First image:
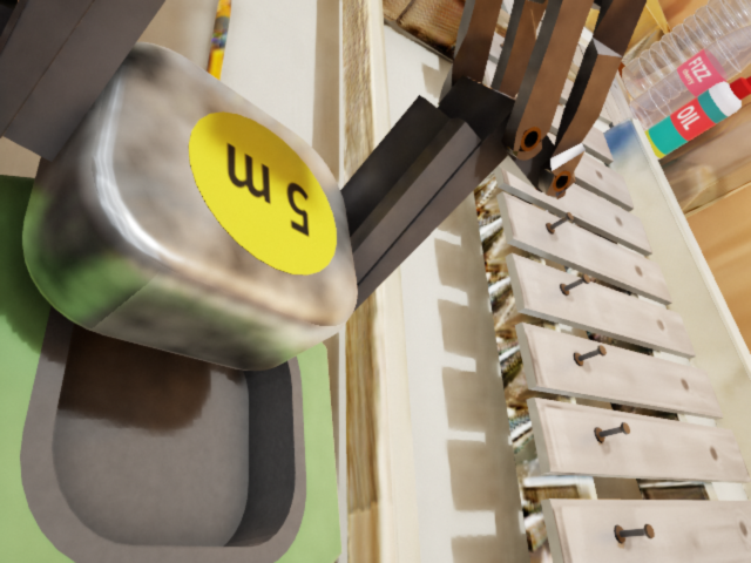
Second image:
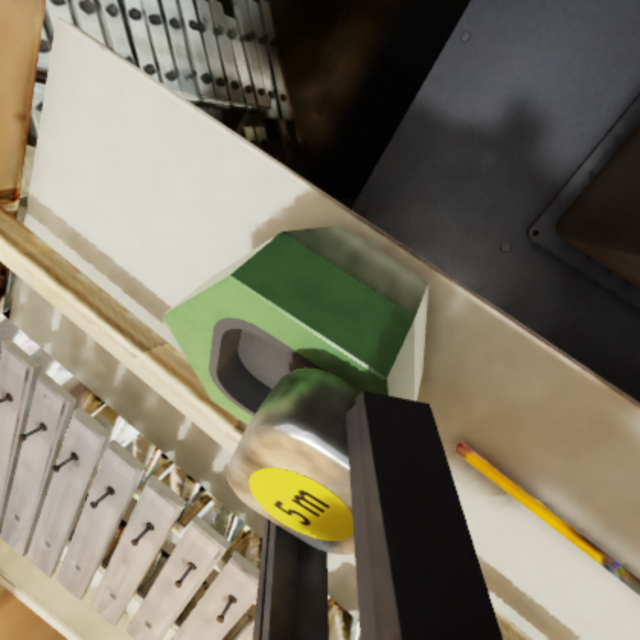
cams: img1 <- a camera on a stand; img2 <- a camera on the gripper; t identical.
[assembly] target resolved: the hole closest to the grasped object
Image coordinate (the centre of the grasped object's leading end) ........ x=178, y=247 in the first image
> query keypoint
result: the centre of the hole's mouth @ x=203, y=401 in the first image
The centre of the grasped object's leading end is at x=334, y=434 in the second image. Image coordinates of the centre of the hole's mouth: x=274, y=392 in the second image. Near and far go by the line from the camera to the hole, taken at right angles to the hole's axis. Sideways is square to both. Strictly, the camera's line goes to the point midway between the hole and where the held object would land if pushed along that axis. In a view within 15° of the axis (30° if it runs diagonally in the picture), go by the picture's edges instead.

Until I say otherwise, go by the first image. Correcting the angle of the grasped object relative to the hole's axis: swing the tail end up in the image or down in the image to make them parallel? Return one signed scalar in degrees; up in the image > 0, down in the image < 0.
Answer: -8

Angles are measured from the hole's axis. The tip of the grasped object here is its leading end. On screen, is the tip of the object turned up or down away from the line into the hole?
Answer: down

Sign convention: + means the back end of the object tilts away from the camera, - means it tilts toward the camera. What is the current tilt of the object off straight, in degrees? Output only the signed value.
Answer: -7
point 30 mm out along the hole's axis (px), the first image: x=309, y=363
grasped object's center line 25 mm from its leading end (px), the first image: x=248, y=188
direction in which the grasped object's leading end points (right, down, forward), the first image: [-0.75, 0.44, 0.49]
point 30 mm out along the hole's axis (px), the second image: x=231, y=453
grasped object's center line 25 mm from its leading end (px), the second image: x=307, y=495
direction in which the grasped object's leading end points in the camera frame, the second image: [0.33, -0.52, 0.79]
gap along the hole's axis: 9 mm
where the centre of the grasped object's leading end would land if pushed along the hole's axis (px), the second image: x=344, y=415
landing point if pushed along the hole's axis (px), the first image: x=150, y=262

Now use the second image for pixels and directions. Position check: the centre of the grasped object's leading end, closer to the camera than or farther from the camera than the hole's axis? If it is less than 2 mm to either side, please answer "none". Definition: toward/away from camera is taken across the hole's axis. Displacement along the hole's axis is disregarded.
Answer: closer

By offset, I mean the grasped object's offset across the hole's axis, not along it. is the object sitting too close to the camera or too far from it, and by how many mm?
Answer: too close to the camera, 18 mm
